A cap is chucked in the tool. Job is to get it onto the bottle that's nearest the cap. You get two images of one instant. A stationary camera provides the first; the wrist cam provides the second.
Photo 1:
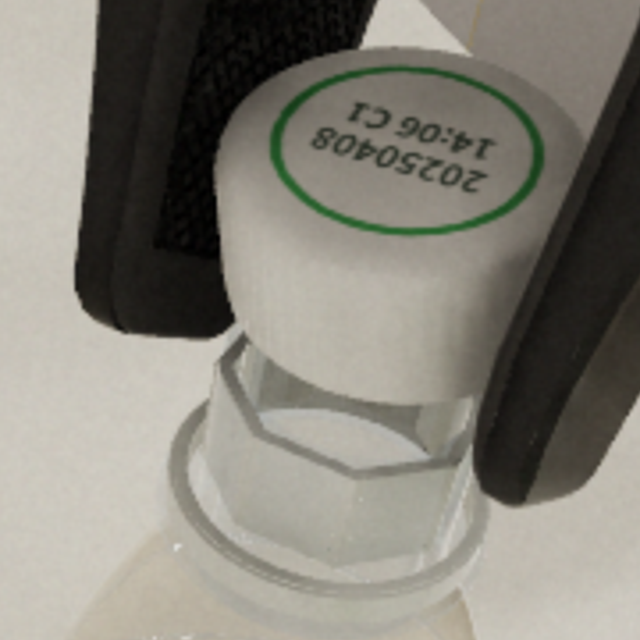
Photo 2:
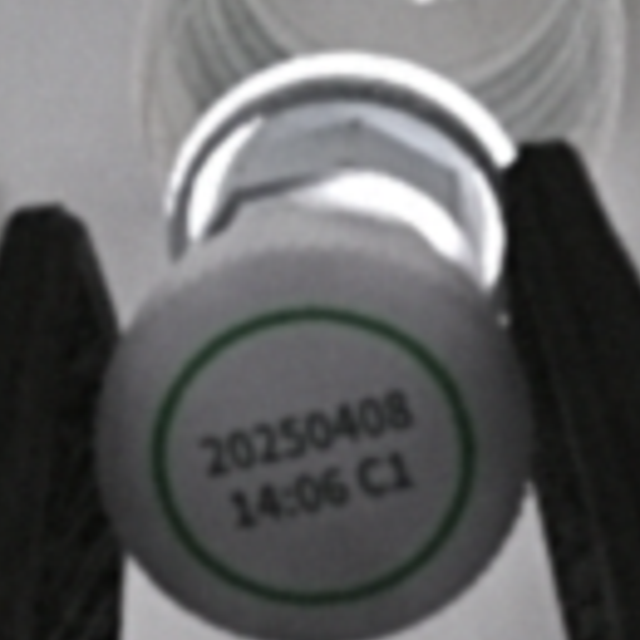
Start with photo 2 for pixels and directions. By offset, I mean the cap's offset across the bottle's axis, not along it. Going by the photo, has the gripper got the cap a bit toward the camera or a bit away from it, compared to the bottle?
A bit away from the camera, 3.3 mm.

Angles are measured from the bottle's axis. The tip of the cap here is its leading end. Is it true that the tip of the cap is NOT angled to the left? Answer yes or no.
no

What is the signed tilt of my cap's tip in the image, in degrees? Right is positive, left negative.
-2°

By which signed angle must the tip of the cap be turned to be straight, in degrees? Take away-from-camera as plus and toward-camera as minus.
-13°

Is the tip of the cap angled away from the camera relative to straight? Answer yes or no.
yes
